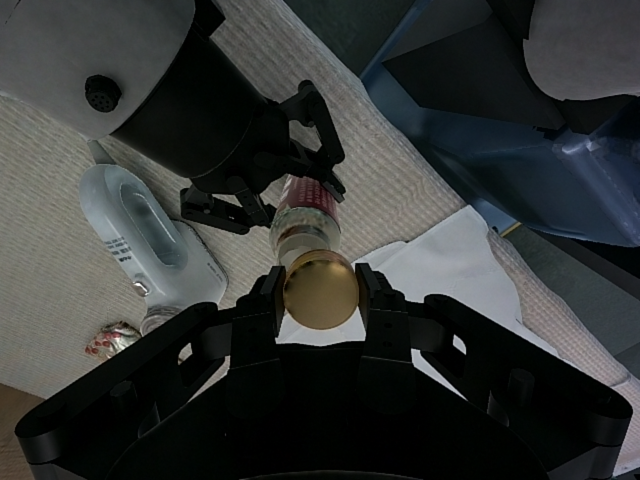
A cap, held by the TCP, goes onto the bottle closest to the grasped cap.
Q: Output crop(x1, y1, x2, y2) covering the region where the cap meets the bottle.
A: crop(240, 210, 400, 370)
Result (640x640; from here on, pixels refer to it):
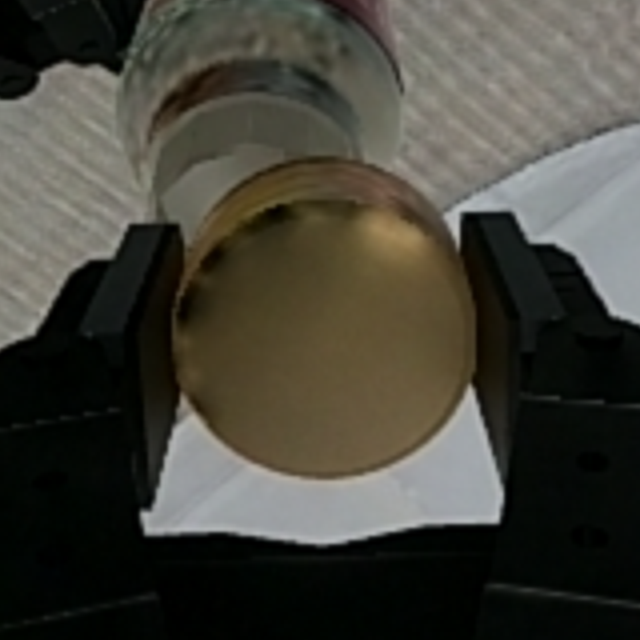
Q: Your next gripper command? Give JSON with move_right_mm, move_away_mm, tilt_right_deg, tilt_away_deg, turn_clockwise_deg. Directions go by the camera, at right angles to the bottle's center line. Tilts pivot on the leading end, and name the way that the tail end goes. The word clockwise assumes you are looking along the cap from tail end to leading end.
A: {"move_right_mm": -10.8, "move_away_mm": 0.0, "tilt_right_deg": 2, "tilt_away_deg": 14, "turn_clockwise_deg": 0}
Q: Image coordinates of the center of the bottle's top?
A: [252, 240]
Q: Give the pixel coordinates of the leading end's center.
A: [324, 290]
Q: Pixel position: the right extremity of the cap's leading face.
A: [464, 292]
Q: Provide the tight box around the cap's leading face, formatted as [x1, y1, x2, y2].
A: [184, 155, 464, 415]
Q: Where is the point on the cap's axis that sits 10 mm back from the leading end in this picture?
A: [324, 319]
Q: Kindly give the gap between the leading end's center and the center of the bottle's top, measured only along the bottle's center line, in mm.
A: 12
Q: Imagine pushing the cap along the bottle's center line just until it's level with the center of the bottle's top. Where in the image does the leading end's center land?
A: [322, 241]
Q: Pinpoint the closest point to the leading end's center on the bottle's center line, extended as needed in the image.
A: [249, 289]
